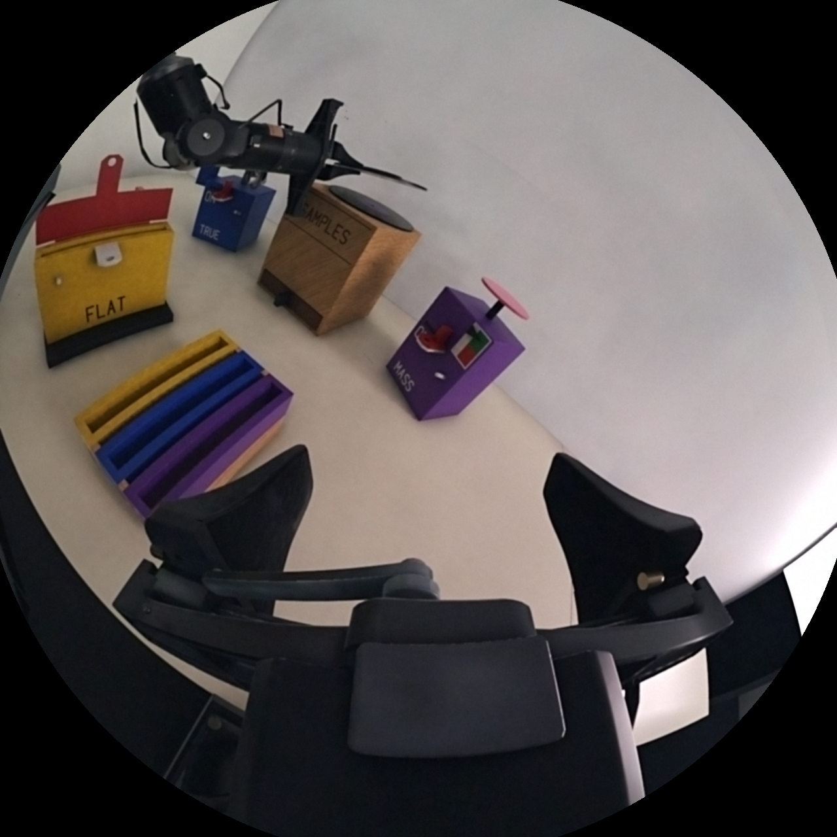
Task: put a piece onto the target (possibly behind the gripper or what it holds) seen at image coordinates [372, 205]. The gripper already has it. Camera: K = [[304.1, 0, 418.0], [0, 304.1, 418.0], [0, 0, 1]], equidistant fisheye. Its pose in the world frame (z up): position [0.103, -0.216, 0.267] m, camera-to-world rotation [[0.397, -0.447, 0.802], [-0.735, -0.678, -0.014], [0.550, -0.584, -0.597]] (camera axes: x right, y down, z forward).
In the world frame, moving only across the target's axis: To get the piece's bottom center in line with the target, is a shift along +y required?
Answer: No

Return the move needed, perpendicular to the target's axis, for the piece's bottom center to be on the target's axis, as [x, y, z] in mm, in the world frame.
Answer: [-3.7, -19.9, 0.0]

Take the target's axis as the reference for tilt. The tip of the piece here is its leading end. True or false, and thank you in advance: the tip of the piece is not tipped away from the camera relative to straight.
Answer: True

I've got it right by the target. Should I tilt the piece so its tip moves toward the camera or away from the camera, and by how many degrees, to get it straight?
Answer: Tip away from the camera, 5.1°

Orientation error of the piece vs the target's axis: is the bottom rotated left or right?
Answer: Right

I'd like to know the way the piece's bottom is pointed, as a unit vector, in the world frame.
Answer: [0.04, -0.22, -0.97]
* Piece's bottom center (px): [380, 176]
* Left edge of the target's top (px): [330, 185]
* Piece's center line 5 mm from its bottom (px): [381, 173]
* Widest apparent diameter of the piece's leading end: 97 px
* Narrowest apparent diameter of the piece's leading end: 4 px
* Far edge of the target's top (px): [375, 200]
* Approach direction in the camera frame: [-0.55, 0.58, 0.60]
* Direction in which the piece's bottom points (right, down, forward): [-0.36, 0.70, 0.62]
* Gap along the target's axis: 46.2 mm
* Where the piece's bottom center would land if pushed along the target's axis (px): [365, 200]
